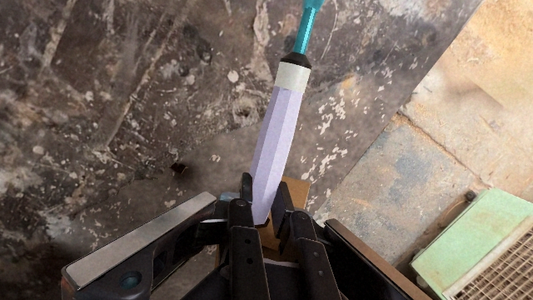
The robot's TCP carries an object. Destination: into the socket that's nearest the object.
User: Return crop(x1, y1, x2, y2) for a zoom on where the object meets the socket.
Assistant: crop(160, 130, 320, 290)
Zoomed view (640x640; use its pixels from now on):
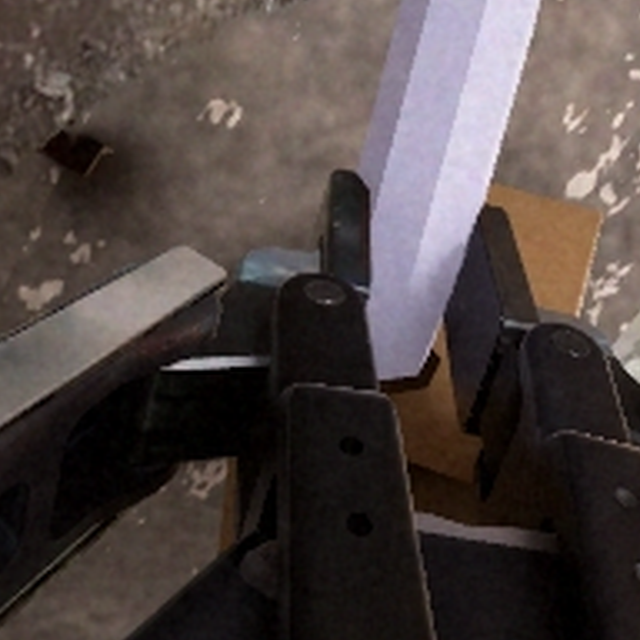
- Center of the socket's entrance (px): (379, 355)
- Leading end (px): (378, 345)
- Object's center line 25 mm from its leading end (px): (409, 230)
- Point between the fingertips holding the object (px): (405, 232)
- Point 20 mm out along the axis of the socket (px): (394, 264)
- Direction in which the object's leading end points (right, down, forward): [-0.24, 0.92, 0.29]
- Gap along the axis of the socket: 4.5 mm
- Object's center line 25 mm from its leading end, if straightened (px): (397, 227)
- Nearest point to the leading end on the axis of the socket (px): (382, 335)
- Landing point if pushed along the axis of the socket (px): (375, 366)
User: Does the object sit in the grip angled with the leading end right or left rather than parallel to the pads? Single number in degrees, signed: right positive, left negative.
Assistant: +2
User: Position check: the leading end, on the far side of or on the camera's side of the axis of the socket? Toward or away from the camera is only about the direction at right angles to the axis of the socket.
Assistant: Camera's side
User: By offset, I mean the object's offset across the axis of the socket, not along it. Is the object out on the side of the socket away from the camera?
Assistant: No
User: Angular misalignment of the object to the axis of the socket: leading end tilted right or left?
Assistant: Left
